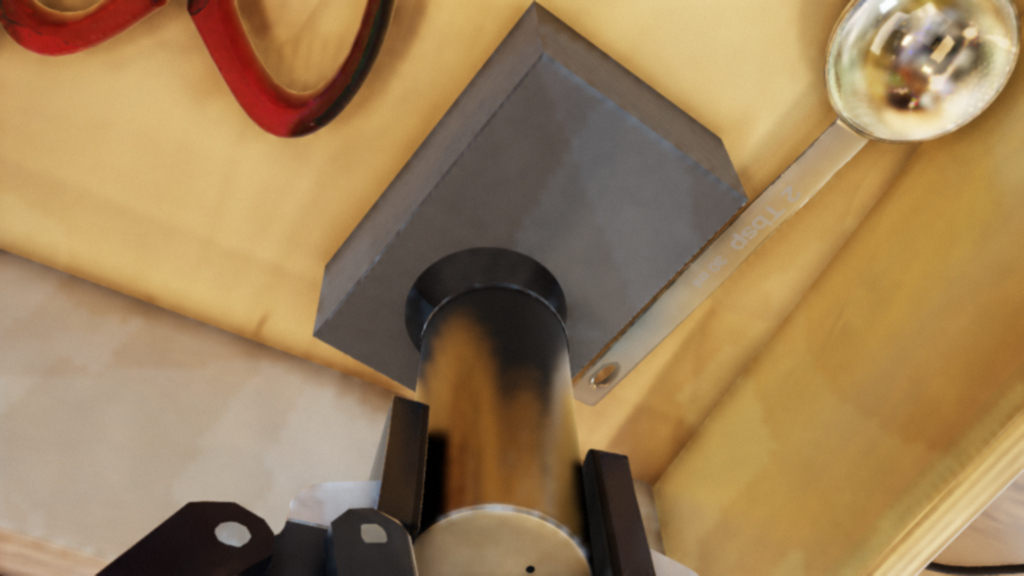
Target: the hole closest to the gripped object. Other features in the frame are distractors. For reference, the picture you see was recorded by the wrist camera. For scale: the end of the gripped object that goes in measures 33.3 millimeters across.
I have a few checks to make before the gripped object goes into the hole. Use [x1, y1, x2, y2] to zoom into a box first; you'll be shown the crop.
[300, 36, 840, 576]
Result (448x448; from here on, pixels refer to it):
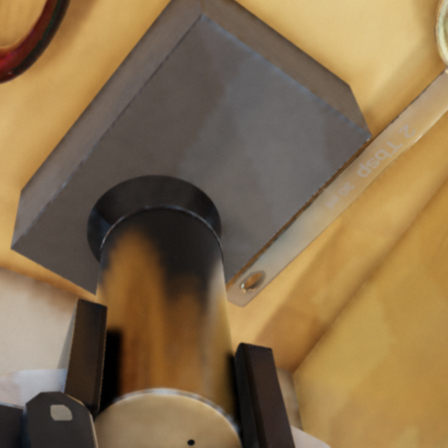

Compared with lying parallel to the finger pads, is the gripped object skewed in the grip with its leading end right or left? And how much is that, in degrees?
0°

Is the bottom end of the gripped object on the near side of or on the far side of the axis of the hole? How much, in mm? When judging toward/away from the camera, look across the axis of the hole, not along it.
3.0 mm to the near side

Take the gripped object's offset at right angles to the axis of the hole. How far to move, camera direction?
3.0 mm away from the camera.

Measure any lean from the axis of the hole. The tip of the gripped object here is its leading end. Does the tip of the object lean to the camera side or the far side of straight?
It leans to the far side, by 8°.

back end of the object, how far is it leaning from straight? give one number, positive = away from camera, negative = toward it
-8°

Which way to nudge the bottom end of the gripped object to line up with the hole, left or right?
Left

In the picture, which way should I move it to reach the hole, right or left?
left

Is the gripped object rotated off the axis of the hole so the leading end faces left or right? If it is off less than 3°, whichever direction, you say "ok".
ok

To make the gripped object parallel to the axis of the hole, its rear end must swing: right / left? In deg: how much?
1° right
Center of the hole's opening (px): [154, 232]
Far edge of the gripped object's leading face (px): [163, 311]
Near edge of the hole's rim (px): [151, 174]
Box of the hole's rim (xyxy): [86, 175, 221, 285]
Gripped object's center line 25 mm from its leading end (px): [162, 308]
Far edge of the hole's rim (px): [156, 285]
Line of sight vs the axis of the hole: 35°
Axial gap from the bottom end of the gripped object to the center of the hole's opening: 17.1 mm
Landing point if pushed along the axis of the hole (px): [159, 223]
